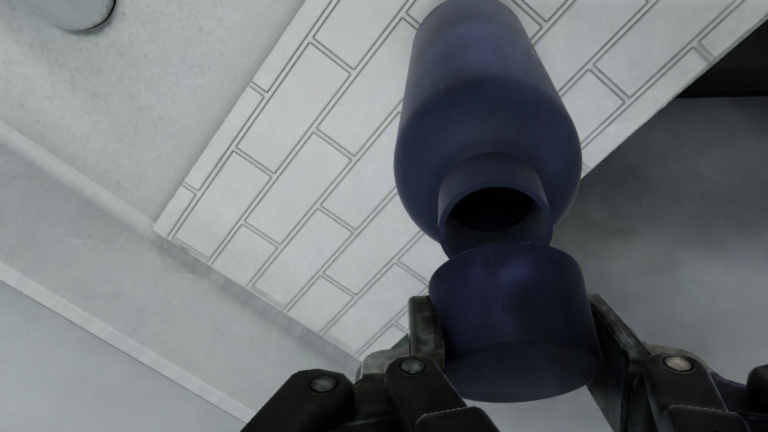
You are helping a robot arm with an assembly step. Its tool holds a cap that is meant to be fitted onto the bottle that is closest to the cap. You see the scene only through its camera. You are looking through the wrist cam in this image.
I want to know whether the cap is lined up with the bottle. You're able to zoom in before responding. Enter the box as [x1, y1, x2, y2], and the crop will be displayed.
[300, 80, 650, 430]
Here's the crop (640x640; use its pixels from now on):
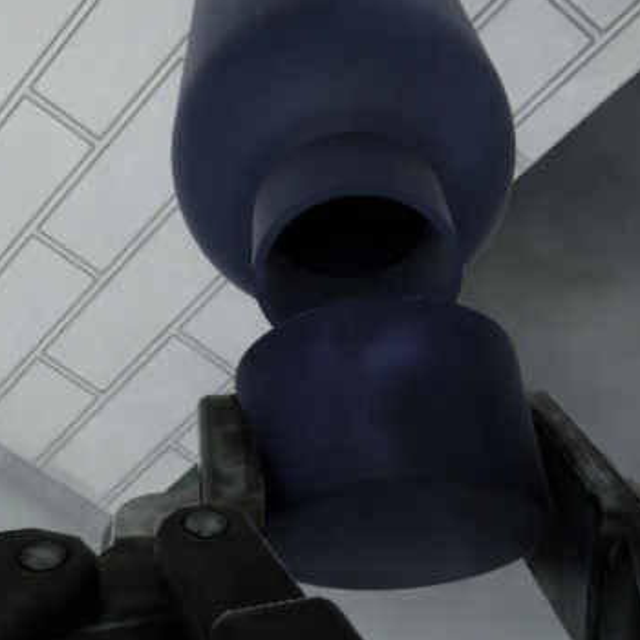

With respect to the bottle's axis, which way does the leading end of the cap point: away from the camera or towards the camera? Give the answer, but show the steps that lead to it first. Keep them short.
If it were straight, the cap would be seen about 37° from end-on
It's seen about 61° from end-on
Its rear end leans 61 - 37 = 24° away from the camera, so its leading end points towards the camera
Final answer: Towards
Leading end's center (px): (371, 369)
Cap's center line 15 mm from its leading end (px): (385, 459)
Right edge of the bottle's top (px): (464, 262)
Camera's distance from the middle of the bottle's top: 19.2 cm
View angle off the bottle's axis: 32°
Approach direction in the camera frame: [0.08, -0.51, 0.86]
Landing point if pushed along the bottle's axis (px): (357, 275)
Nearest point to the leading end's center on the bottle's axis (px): (370, 370)
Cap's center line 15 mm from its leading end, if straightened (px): (381, 433)
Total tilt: 24°
